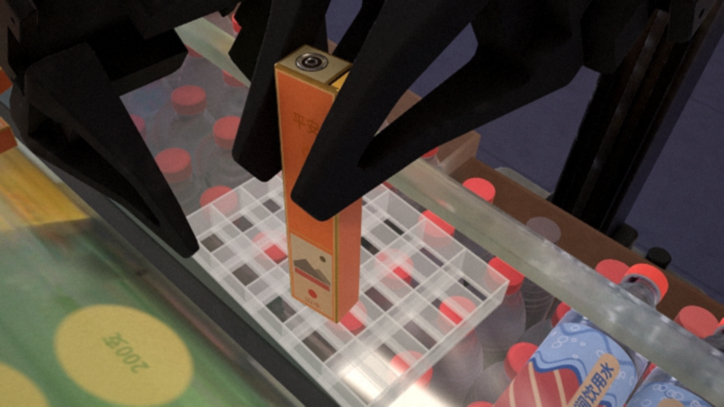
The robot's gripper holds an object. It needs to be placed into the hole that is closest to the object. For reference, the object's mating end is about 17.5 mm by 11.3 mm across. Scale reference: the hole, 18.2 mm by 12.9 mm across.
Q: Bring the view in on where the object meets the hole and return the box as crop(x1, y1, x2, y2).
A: crop(240, 140, 460, 360)
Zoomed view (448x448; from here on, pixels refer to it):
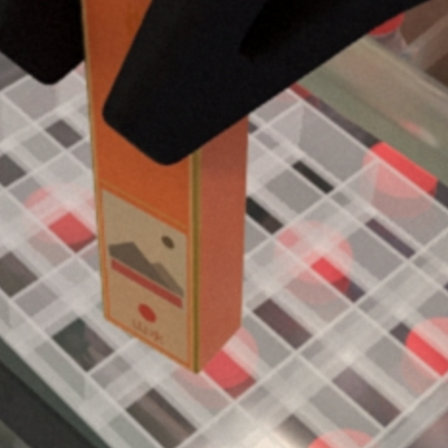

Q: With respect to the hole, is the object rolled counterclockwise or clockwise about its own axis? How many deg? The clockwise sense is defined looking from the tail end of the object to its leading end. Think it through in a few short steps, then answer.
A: Across its leading end, its midline runs from (125, 295) to (220, 352)
Matched to the hole, that would run from (132, 290) to (214, 358)
So it's rolled about 9° counterclockwise
So: counterclockwise, 9 degrees

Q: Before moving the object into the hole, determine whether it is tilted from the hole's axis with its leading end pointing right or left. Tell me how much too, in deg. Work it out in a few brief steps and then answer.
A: Leading end at (172, 323)
30 mm back along its center line: (169, 181)
If it were straight, that would be at (178, 190)
The difference has a component of 9.5 px left
At about 7.65 px/mm, that's 9.5 / 7.65 = 1.2 mm
Its tail end leans asin(1.2 / 30) = 2° that way, so its leading end points right
So: right, 2 degrees

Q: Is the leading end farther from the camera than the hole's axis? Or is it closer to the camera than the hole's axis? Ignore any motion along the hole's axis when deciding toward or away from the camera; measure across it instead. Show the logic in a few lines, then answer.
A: Leading end at (172, 323), hole at (160, 388)
Gap along the axis ≈ 20.1 mm
Pushed straight in, it lands at (168, 397)
Its miss has a component of 8.8 px closer to the camera
Scale that way ≈ 5.49 px/mm
Offset = 8.8 / 5.49 = 1.6 mm
So: closer

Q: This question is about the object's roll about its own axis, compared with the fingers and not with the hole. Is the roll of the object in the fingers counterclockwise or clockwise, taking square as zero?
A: counterclockwise

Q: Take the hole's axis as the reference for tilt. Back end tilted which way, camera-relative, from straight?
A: Away from the camera.

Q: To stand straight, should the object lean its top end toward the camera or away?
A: toward

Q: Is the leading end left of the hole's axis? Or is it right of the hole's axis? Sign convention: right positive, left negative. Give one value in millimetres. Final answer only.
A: +1.4

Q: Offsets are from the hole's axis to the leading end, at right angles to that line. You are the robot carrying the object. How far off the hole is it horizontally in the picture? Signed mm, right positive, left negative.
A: +1.4 mm
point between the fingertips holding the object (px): (71, 103)
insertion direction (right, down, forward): [-0.07, 0.68, 0.73]
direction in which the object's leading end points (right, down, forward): [-0.03, 0.72, 0.70]
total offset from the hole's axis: 2.1 mm
